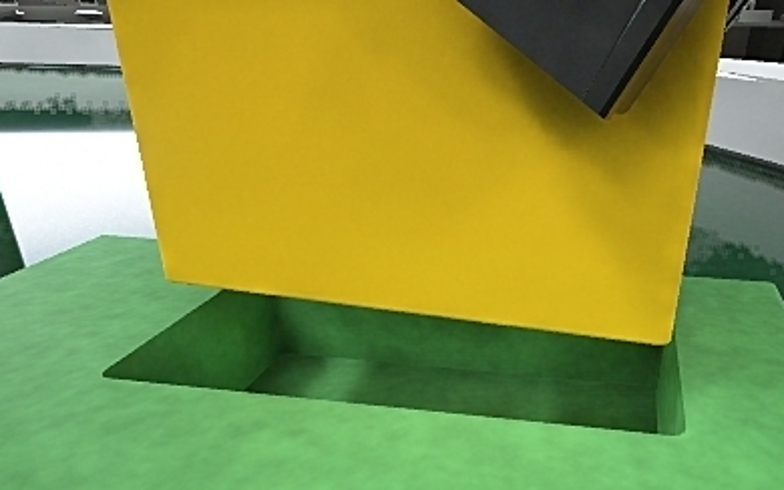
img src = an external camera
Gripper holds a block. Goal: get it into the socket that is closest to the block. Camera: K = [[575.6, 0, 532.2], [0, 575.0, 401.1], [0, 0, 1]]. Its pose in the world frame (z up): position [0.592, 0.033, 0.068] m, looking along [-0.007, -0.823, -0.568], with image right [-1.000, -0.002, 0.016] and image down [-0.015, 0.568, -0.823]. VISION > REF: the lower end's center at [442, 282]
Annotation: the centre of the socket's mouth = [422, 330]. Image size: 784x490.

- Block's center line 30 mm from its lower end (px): [441, 31]
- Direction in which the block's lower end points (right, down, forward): [-0.06, 0.90, 0.43]
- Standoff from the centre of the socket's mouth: 4.4 mm
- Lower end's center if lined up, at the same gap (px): [419, 300]
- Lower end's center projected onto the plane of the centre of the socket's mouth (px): [444, 310]

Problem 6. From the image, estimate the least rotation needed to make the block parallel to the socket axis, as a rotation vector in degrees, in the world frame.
[-9, 3, 0]

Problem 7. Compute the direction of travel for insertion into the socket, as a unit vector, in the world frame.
[0.00, 0.00, -1.00]

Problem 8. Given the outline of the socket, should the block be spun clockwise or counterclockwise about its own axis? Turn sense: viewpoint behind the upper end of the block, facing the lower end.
Counterclockwise

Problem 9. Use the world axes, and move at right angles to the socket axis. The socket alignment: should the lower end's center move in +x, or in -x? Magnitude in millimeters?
+x, 2.2 mm

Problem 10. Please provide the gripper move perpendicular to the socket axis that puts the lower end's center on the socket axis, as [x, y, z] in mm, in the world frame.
[2.2, 6.2, 0.0]

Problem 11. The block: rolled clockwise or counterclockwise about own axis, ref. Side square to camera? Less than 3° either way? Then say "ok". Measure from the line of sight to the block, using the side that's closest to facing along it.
Clockwise

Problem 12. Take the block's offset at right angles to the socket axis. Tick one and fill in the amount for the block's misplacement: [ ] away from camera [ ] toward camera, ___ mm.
Away from camera, 5.7 mm

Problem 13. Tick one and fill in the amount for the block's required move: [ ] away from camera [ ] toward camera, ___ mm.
Toward camera, 5.7 mm

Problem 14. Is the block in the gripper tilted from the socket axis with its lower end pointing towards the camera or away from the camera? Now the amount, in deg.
Towards, 8.7°

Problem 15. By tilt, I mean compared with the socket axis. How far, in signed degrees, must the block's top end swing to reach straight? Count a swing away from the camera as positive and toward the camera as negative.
-8.7°

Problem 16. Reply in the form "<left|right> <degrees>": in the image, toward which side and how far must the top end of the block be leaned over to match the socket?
left 4.2

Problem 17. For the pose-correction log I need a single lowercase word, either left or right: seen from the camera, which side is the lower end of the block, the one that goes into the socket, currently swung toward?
left
